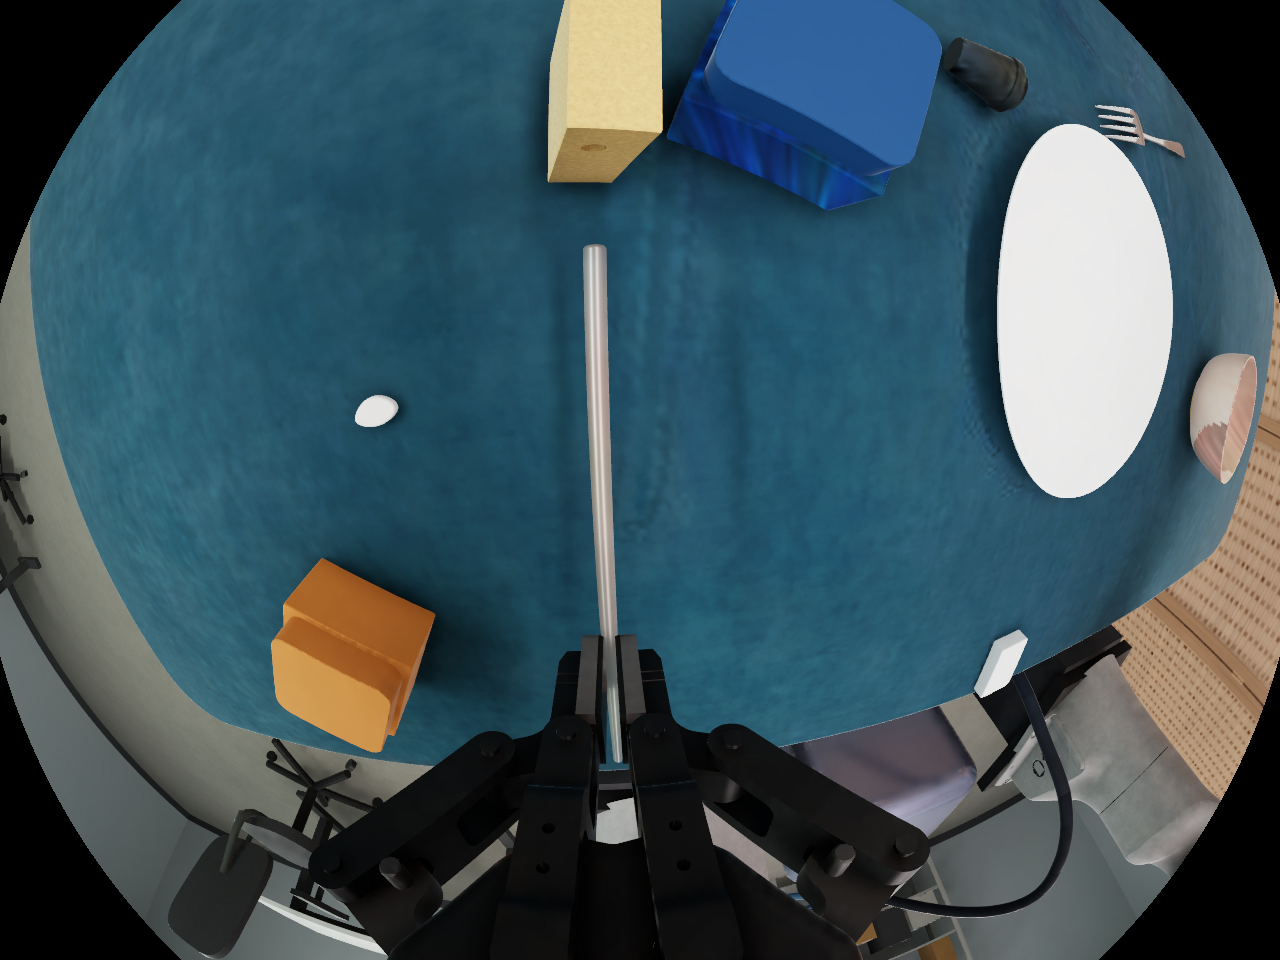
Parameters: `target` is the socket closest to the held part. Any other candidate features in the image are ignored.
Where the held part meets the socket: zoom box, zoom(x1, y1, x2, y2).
zoom(430, 50, 770, 390)
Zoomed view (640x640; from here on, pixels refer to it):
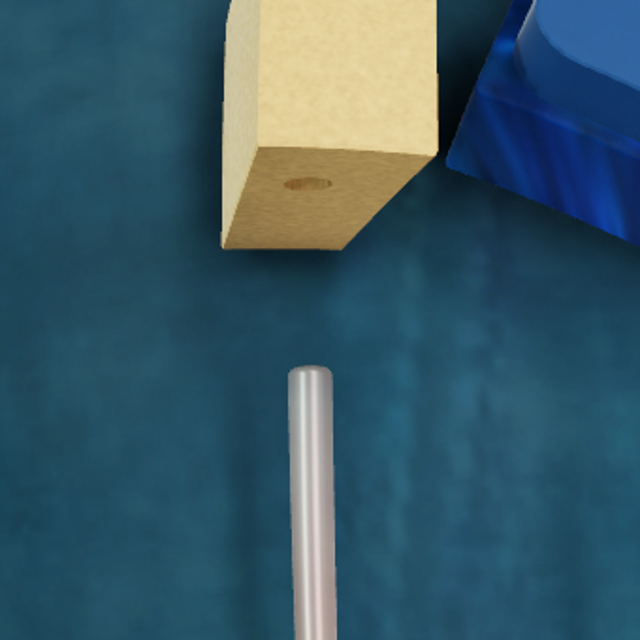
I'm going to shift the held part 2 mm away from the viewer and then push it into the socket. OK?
No. Swing the held part's tail end 7 deg away from the viewer, pivoting on its leading end. Then make that move, and guide it straight in.
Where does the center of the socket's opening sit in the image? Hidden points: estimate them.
x=307, y=184
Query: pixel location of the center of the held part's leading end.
x=310, y=368
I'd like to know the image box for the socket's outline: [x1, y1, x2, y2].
[283, 177, 332, 191]
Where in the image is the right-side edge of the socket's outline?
x=332, y=184
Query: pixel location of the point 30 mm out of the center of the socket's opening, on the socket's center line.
x=308, y=387
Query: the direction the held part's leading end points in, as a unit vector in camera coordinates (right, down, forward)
[-0.02, -0.95, -0.30]
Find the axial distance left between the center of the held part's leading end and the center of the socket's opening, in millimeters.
27 mm
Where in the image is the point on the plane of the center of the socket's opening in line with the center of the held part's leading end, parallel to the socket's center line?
x=309, y=180
